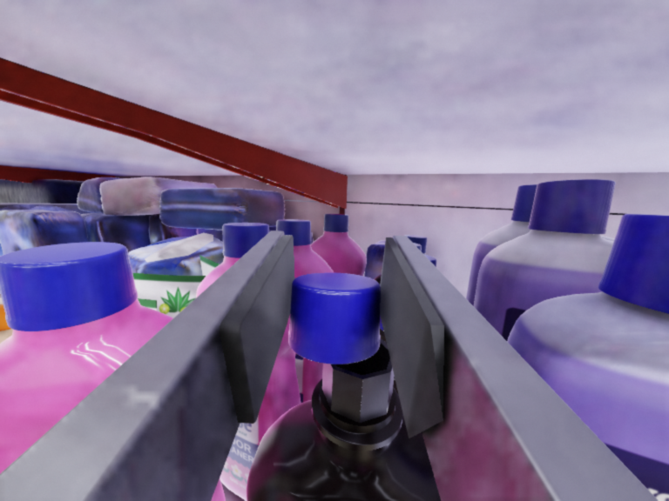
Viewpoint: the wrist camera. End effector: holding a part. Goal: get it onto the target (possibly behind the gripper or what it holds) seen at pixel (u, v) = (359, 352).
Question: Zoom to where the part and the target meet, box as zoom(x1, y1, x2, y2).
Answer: zoom(180, 220, 410, 450)
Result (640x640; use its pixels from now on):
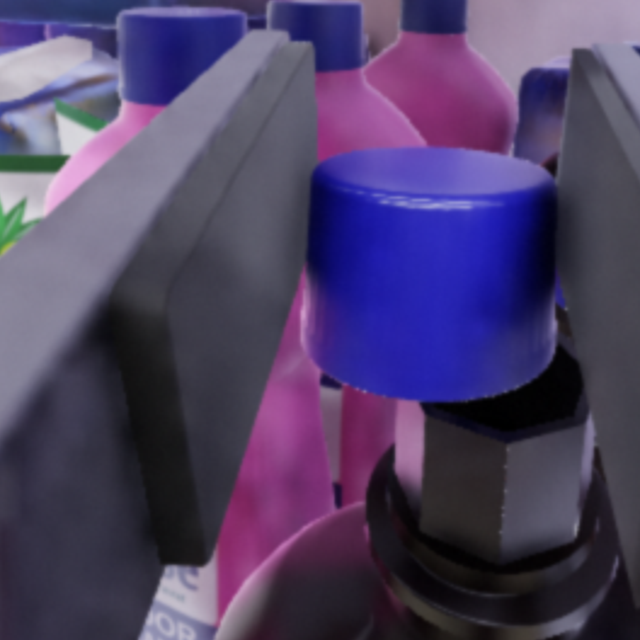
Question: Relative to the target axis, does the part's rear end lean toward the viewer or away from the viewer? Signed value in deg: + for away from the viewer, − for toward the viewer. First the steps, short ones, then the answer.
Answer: If it were straight, the part would be seen about 58° from end-on
It's seen about 64° from end-on
Its rear end leans 64 - 58 = 6° away from the viewer, so its leading end points toward the viewer
Answer: 6
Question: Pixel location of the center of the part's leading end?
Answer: x=427, y=331
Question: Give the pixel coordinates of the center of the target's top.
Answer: x=499, y=367
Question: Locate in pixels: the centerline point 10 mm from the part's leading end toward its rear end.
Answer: x=431, y=246
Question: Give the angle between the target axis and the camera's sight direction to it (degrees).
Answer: 55
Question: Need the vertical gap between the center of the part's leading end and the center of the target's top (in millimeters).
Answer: 4.2
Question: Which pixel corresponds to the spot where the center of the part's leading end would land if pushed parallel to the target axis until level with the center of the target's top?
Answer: x=426, y=364
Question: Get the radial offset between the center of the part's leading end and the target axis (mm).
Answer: 8.4
